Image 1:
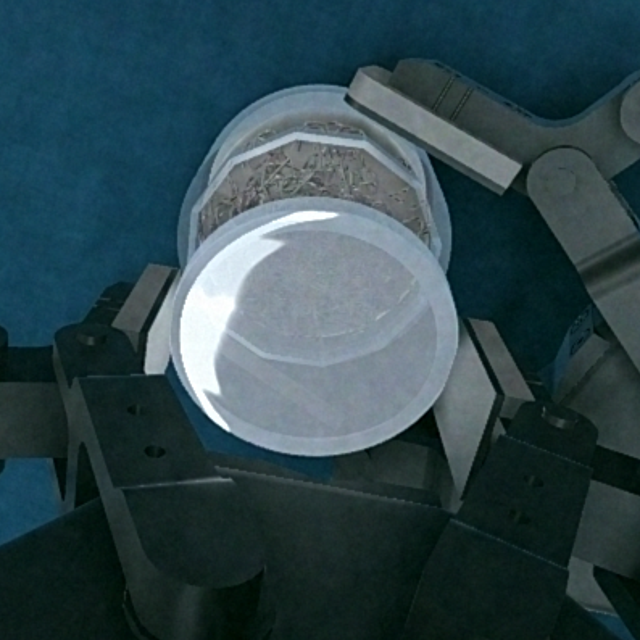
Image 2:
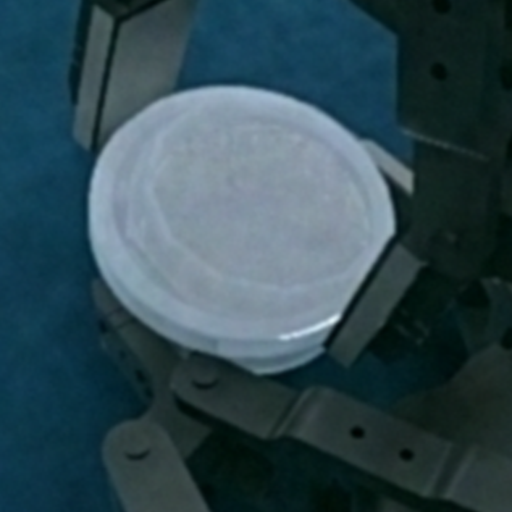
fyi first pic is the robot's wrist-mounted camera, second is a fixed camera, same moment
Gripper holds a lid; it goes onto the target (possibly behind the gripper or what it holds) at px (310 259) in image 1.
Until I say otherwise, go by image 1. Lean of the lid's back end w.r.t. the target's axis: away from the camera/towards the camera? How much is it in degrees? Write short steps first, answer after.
If it were straight, the lid would be seen about 29° from end-on
It's seen about 30° from end-on
Its back end leans 30 - 29 = 1° away from the camera, so its leading end points towards the camera
=> away, 1°

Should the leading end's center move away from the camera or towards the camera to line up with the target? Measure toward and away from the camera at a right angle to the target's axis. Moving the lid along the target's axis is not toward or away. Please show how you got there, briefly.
Image 1: leading end at [310, 328], target at [310, 259]
Image 2: leading end at [240, 221], target at [270, 185]
Let g be the gap along the axis, d the offset away from image 1's camera, and s the offset to the right in image 1
s ≈ 1.0 mm
In image 1 it looks 14.8 mm out along the axis: 0.4 g + 0.92 d - 0.01 s = 14.8
In image 2 it looks -8.7 mm out along the axis: 0.63 g - 0.74 d - 0.24 s = -8.7
Solving: g = 3.6 mm, d = 14.5 mm
=> towards

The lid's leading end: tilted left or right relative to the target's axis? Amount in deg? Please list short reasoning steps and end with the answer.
Leading end at [310, 328]
10 mm back along its center line: [309, 353]
If it were straight, that would be at [308, 352]
The difference has a component of 0.1 px right
At about 4.9 px/mm, that's 0.1 / 4.9 = 0.0 mm
Its back end leans asin(0.0 / 10) = 0° that way
=> 0°

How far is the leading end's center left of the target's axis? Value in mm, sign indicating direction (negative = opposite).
-1.0

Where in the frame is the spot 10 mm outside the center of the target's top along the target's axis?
[308, 279]

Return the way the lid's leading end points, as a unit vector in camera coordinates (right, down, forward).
[0.13, -0.52, 0.84]

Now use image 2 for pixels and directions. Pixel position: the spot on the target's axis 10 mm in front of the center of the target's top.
[280, 156]

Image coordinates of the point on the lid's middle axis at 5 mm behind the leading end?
[244, 207]

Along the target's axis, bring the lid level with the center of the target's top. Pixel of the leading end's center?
[236, 231]

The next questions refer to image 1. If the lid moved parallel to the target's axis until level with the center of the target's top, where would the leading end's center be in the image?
[311, 320]
